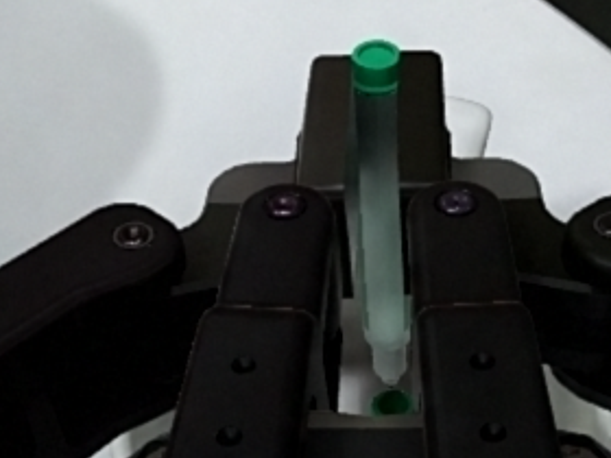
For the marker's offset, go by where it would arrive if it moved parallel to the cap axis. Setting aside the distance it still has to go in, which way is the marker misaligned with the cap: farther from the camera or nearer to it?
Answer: Farther

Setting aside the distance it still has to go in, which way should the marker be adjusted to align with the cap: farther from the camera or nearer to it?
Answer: Nearer

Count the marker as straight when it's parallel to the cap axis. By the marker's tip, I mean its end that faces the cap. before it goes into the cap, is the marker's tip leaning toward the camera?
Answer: no

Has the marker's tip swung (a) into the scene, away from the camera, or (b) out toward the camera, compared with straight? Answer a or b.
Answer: a

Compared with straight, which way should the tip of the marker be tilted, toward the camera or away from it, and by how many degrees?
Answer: Toward the camera, 8.2°
